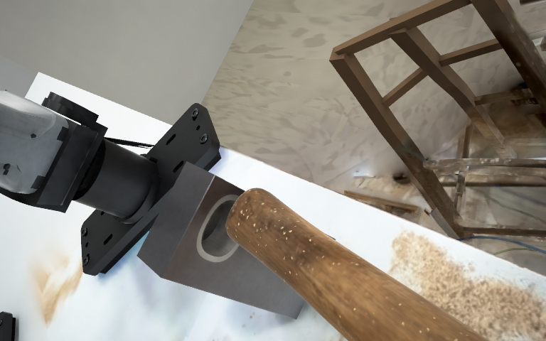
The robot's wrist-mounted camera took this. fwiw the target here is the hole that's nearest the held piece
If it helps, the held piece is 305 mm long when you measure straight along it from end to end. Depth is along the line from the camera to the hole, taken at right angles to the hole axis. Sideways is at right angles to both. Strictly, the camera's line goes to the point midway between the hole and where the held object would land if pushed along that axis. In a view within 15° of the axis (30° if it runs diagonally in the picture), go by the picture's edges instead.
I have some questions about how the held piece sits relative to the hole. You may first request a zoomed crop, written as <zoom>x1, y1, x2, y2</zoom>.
<zoom>140, 80, 400, 340</zoom>
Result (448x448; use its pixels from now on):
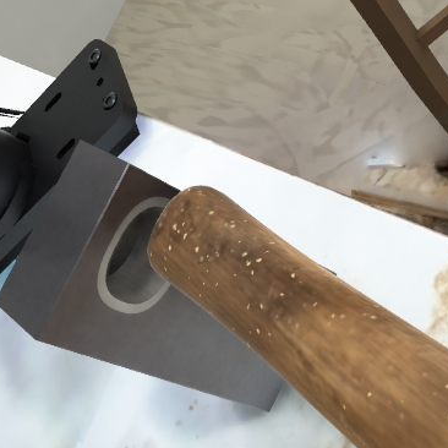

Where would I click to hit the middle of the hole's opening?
(146, 255)

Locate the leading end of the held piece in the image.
(181, 226)

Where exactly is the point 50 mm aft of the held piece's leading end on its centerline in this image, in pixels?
(269, 295)

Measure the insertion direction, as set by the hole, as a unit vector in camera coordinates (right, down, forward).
[-0.62, -0.25, 0.75]

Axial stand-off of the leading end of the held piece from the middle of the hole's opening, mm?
6 mm

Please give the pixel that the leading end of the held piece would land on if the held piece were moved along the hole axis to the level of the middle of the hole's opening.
(169, 220)

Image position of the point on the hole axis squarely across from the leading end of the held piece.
(157, 262)

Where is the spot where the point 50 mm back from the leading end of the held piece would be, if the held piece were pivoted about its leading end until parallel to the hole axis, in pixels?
(289, 284)

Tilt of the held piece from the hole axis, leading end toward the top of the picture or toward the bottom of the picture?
Up

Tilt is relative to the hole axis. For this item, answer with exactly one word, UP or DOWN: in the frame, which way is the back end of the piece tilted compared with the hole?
DOWN

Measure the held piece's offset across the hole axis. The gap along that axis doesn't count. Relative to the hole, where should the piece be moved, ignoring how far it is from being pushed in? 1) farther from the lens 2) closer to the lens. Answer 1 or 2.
2

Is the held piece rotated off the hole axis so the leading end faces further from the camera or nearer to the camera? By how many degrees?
Further, 5°
